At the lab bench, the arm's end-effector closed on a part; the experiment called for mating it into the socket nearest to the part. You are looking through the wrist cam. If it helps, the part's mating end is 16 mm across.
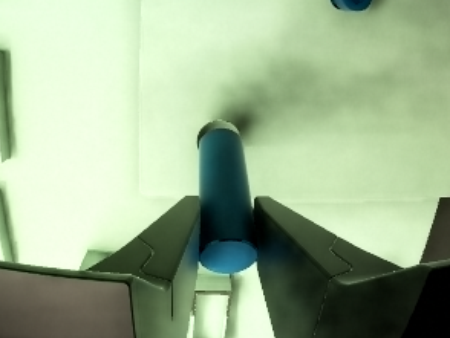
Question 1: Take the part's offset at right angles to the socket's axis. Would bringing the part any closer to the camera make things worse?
Yes

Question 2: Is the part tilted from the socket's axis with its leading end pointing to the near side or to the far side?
Near side

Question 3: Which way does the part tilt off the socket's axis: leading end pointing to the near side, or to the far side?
Near side

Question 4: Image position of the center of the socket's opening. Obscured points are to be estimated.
[219, 141]

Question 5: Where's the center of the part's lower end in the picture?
[221, 145]

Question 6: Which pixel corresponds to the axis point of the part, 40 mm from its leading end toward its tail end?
[226, 231]

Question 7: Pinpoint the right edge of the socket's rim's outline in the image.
[240, 136]

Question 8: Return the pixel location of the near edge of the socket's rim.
[214, 120]

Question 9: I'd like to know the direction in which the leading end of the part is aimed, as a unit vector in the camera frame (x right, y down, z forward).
[0.02, -0.56, 0.82]

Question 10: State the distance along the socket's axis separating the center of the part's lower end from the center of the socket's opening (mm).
8.6 mm

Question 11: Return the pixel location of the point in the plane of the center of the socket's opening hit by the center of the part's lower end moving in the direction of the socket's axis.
[219, 138]

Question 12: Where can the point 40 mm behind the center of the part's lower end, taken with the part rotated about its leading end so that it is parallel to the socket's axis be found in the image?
[230, 191]
